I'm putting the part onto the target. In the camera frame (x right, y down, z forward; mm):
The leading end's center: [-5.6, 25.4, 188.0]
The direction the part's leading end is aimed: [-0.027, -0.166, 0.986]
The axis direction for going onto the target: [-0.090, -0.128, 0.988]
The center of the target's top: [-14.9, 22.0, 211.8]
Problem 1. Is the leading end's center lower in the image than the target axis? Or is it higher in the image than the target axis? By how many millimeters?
Lower, 0.4 mm
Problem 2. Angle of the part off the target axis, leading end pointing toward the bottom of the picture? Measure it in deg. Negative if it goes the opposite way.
-2
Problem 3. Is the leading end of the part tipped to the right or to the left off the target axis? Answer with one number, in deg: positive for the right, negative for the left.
4
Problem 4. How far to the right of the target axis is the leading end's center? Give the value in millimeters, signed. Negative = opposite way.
7.2
